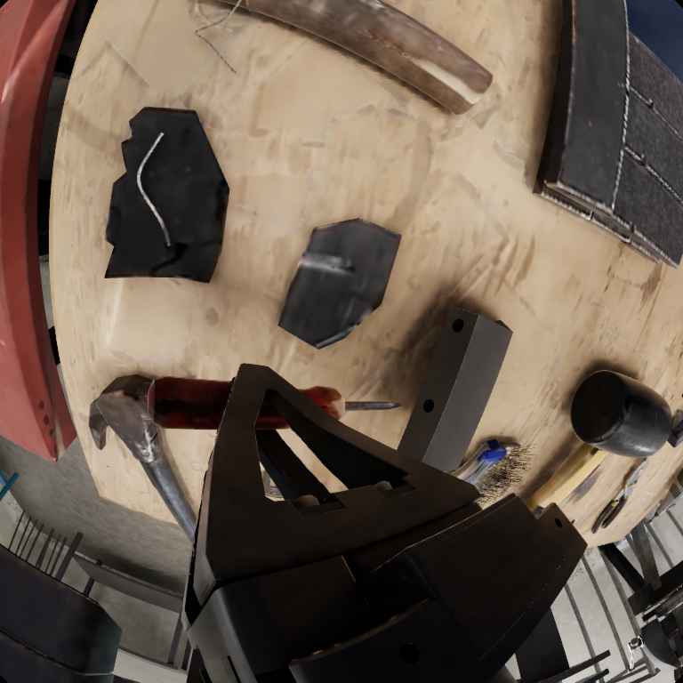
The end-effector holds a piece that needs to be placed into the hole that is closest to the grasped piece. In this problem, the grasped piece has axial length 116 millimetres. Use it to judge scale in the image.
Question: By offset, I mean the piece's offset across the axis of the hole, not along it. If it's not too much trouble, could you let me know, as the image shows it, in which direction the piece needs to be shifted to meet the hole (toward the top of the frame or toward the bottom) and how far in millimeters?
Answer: Toward the top of the frame, 1 mm
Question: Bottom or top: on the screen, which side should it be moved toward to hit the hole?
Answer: top
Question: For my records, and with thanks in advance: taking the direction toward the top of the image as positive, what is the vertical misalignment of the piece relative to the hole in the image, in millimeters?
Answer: -1 mm
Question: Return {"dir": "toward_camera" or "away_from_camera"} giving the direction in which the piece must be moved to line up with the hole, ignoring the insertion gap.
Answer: {"dir": "toward_camera"}
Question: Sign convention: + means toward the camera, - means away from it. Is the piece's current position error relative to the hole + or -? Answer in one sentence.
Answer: The error is -.
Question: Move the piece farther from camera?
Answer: No
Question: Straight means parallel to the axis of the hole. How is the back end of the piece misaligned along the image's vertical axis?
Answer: Tilted down
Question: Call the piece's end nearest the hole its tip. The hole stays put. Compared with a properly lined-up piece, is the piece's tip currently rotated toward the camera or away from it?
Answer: The tip is rotated 2° away from the camera.
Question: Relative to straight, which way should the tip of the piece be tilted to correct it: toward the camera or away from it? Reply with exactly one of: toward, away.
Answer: toward
